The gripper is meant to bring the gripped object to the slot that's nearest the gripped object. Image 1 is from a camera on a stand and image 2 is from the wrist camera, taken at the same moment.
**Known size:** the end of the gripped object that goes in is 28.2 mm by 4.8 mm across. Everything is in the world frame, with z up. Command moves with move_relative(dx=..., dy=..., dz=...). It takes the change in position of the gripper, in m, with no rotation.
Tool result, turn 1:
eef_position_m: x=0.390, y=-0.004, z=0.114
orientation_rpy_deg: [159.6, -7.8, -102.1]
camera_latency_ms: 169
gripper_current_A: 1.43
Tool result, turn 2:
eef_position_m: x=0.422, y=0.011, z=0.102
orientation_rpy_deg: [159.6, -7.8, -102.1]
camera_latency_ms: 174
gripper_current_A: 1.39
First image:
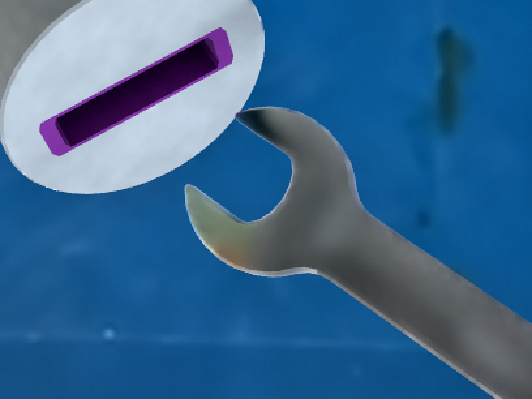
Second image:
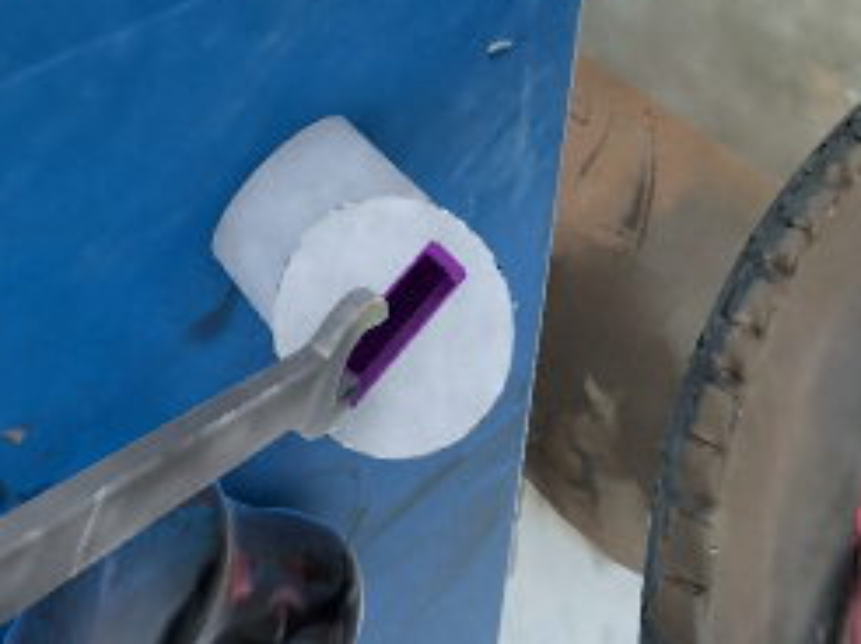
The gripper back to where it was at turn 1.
move_relative(dx=-0.032, dy=-0.015, dz=0.012)
